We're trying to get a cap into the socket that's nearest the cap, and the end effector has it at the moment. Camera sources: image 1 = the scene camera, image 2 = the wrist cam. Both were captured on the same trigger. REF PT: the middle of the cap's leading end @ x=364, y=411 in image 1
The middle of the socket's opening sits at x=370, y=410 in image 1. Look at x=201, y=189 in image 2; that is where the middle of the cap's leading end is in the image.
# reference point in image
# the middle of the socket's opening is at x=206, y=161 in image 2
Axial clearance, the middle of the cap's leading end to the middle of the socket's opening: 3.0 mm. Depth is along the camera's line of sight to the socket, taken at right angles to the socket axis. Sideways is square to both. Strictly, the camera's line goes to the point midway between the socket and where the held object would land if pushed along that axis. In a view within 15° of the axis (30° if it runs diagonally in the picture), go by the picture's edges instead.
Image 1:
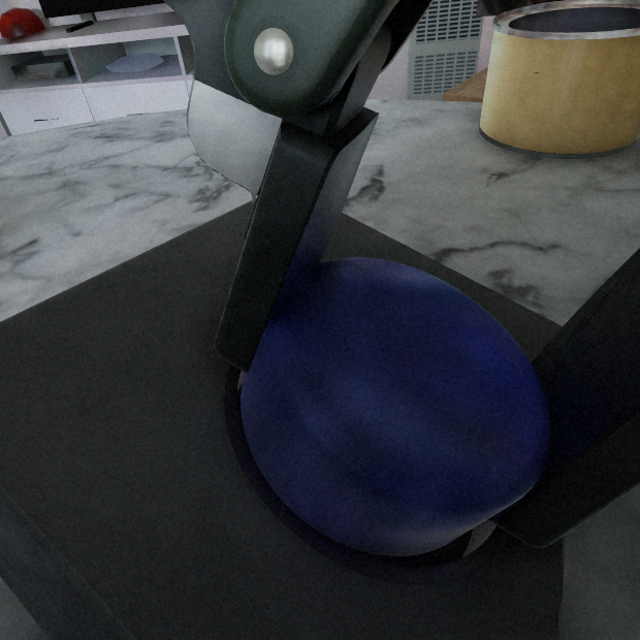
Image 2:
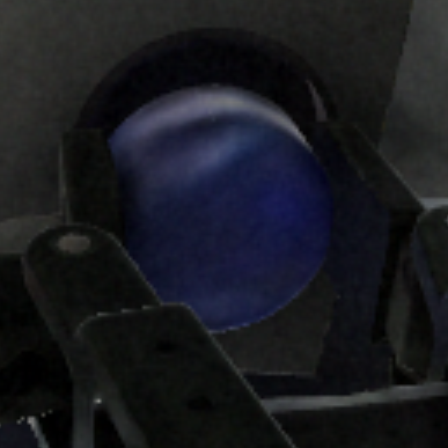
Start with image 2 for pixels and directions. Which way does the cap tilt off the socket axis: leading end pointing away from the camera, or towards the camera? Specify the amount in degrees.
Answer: 4° towards
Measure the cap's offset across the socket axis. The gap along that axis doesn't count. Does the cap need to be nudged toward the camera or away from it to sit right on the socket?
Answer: Toward it
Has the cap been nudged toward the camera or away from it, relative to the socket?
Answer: Away from it
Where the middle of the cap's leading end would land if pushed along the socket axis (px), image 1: x=357, y=423
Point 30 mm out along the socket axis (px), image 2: x=236, y=245
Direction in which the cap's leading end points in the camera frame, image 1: [-0.24, 0.76, 0.60]
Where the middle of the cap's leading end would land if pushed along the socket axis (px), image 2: x=198, y=181
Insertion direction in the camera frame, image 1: [-0.23, 0.81, 0.54]
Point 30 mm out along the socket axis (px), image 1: x=454, y=267
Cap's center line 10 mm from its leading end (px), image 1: x=390, y=373
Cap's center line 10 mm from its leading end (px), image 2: x=211, y=218
